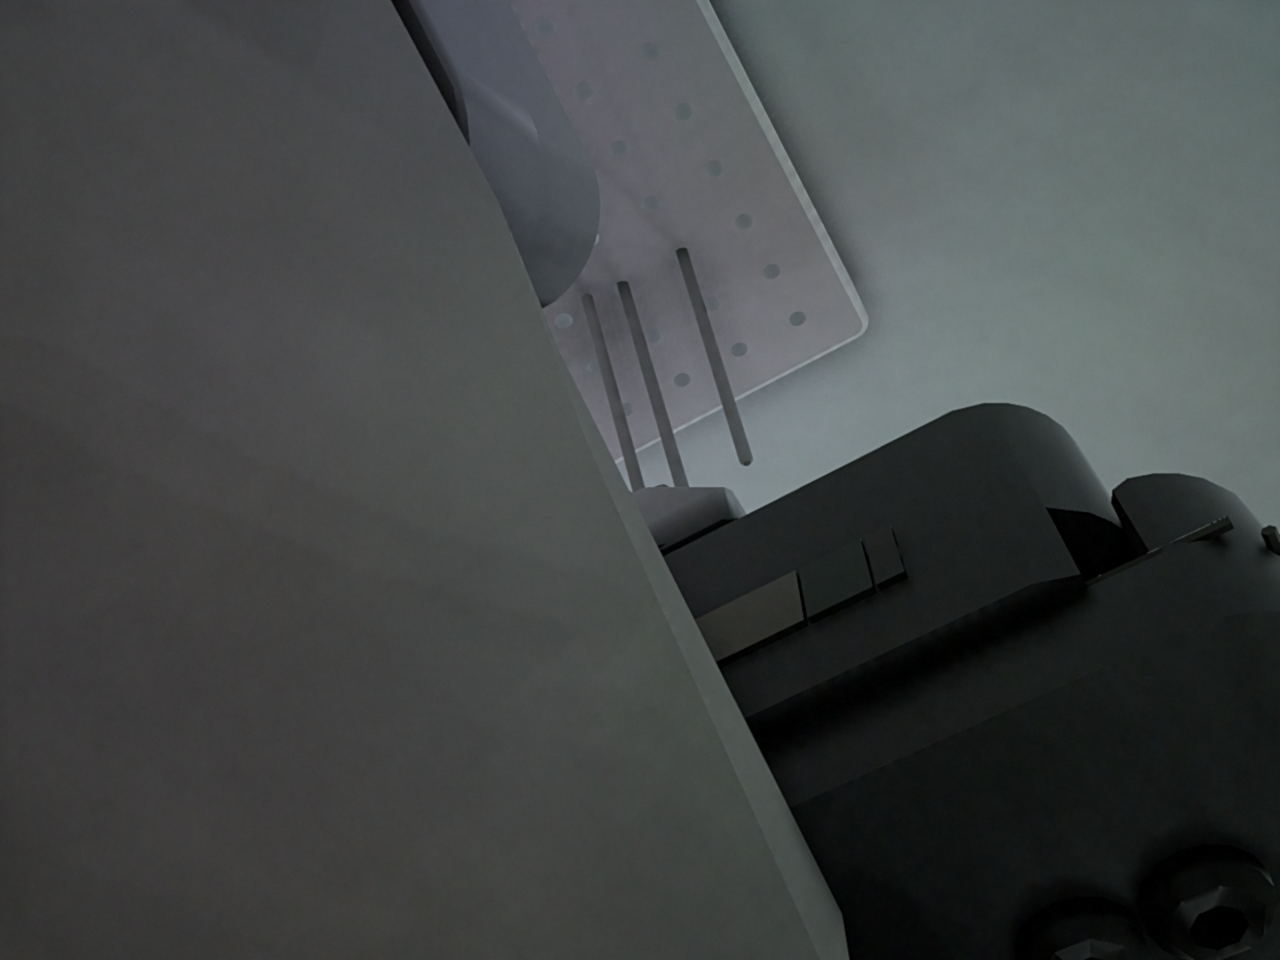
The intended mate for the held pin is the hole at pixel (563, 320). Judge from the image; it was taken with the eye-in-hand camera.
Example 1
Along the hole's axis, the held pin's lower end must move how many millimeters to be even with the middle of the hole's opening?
0.6 mm
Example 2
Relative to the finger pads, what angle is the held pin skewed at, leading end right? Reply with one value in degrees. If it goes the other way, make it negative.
0
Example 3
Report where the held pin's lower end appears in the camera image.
(586, 295)
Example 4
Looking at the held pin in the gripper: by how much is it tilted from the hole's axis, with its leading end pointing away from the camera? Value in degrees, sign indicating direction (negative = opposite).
-7
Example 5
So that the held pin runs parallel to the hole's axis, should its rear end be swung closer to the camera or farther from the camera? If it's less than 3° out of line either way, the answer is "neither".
Closer
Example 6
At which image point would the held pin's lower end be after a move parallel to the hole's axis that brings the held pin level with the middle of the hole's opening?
(585, 293)
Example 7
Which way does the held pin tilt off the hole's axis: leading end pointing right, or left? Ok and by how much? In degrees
2° left
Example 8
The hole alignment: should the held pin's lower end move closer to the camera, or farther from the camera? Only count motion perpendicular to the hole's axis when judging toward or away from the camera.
Farther
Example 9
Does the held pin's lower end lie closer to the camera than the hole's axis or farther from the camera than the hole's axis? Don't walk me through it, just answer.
Closer
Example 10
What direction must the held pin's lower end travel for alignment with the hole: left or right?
Left
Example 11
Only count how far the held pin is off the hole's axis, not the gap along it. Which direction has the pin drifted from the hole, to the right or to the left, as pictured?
It has drifted to the right.
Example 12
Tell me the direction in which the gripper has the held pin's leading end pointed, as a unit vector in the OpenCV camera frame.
[-0.20, -0.72, 0.67]
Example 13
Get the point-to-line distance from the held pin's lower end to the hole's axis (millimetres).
5.6
